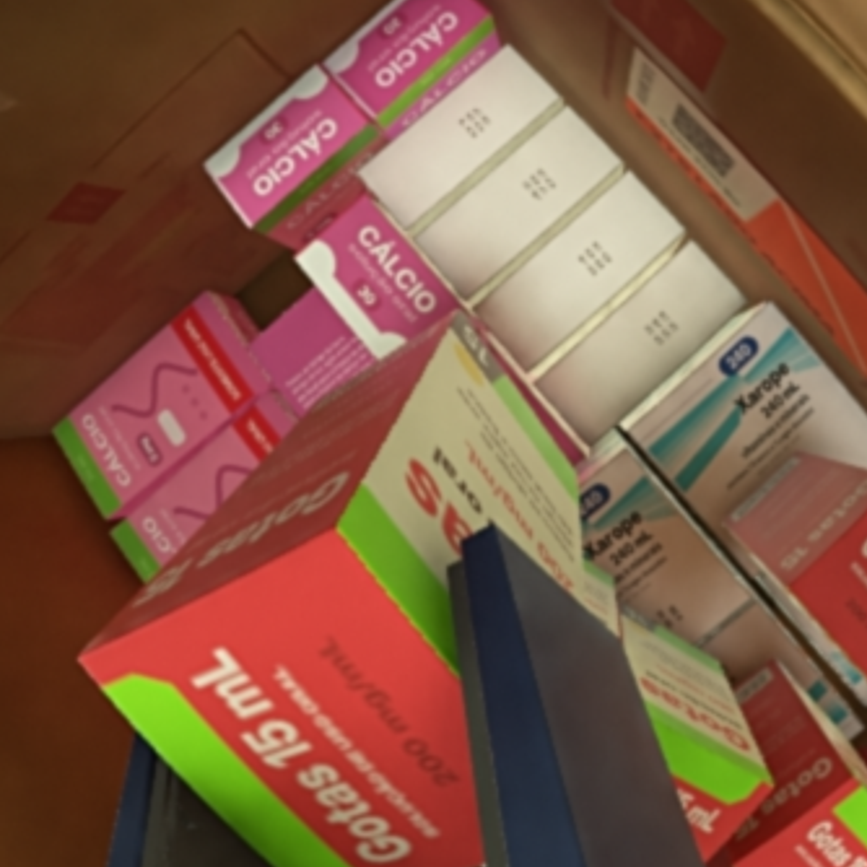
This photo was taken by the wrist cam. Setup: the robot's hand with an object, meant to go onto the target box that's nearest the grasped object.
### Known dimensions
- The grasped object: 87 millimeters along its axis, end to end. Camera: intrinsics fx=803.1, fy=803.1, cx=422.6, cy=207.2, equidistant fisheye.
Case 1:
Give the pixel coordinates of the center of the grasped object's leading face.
(447, 438)

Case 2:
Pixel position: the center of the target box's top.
(493, 426)

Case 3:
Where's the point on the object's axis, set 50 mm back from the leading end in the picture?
(399, 569)

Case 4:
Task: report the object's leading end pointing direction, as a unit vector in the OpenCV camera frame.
[0.15, -0.07, 0.99]

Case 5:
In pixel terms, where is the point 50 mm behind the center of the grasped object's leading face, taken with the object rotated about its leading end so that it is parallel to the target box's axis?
(378, 461)

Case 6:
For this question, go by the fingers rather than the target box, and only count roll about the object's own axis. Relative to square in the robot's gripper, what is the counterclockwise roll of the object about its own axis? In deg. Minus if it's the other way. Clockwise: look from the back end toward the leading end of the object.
0

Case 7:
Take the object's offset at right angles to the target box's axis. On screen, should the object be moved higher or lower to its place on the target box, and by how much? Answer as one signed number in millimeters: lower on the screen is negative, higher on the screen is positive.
-3.0 mm

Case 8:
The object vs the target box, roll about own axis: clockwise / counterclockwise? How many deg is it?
clockwise, 7°

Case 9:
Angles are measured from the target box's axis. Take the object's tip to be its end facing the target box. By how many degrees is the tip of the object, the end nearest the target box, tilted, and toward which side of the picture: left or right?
2° to the left

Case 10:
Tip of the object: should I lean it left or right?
Right.

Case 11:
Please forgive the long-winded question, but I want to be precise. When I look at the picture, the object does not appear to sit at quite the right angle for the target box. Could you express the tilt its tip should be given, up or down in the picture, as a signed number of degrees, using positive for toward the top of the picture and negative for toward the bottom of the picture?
-17°

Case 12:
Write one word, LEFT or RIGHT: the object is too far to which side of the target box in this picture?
RIGHT

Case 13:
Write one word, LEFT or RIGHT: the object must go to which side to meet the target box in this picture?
LEFT
